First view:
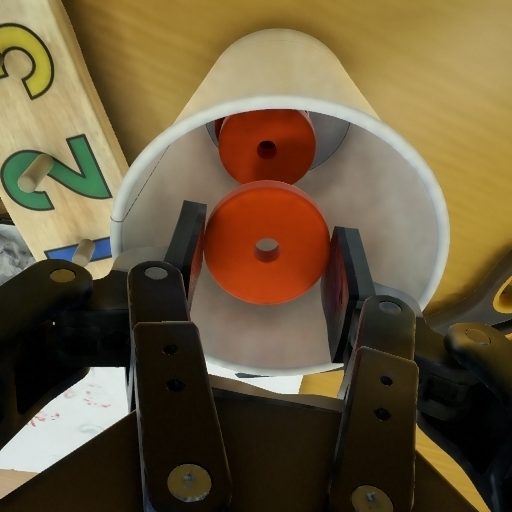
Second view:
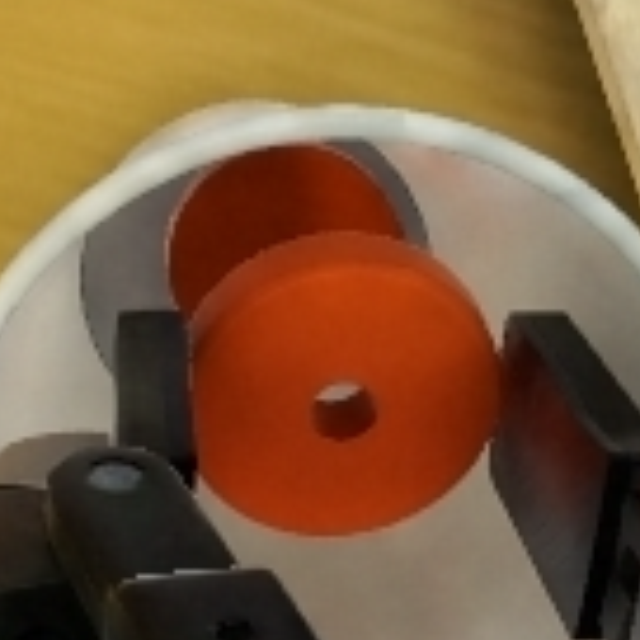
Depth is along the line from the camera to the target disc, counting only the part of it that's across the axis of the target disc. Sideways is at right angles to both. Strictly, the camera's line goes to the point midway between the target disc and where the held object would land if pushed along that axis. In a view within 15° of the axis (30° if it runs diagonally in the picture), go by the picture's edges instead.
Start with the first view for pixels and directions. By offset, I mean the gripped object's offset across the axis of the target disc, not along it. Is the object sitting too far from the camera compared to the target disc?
Yes

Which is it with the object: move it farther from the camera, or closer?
Move it closer to the camera, 2.1 mm.

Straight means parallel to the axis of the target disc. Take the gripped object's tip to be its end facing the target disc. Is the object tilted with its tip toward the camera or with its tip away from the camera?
It's tilted 12° with its tip away from the camera.
